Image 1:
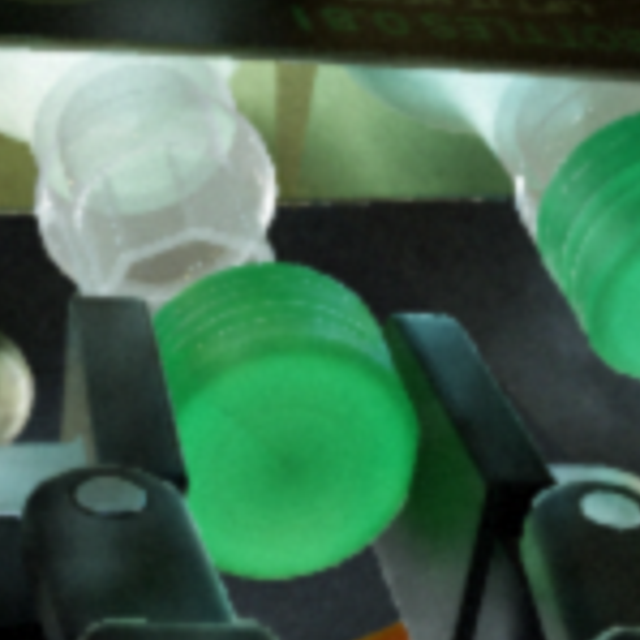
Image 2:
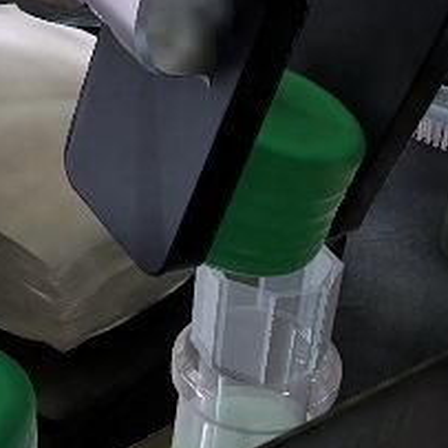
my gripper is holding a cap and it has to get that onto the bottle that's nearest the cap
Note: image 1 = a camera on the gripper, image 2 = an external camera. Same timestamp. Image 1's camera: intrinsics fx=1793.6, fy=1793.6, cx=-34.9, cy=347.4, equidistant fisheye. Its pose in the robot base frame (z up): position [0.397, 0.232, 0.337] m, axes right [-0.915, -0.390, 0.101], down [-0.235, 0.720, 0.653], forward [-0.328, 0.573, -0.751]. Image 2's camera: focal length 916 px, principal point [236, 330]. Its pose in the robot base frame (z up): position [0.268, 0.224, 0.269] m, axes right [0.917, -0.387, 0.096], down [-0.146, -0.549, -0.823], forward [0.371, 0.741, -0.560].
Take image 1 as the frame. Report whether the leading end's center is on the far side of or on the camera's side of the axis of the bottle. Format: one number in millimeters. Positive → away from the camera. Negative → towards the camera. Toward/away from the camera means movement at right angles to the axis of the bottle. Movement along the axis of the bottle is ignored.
5.4

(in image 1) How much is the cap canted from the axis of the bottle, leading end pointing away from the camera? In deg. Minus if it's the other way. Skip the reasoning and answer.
16

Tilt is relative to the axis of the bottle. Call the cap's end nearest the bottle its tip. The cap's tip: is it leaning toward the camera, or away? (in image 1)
away
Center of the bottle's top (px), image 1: [190, 309]
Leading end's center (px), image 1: [255, 374]
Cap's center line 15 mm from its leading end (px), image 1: [280, 451]
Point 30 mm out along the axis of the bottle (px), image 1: [257, 533]
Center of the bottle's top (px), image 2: [270, 259]
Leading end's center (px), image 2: [226, 221]
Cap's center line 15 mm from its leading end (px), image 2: [266, 124]
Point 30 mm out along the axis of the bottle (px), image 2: [299, 40]
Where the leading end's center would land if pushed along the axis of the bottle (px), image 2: [222, 260]
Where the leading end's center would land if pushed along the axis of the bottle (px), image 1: [242, 335]

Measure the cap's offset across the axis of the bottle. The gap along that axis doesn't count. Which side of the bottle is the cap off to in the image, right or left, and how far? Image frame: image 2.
Left, 6.5 mm

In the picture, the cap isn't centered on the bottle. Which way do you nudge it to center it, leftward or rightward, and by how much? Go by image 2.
Rightward, 6.5 mm

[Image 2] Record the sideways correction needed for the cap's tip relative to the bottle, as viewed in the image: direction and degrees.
Right, 14°

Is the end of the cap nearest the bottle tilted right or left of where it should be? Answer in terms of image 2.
left
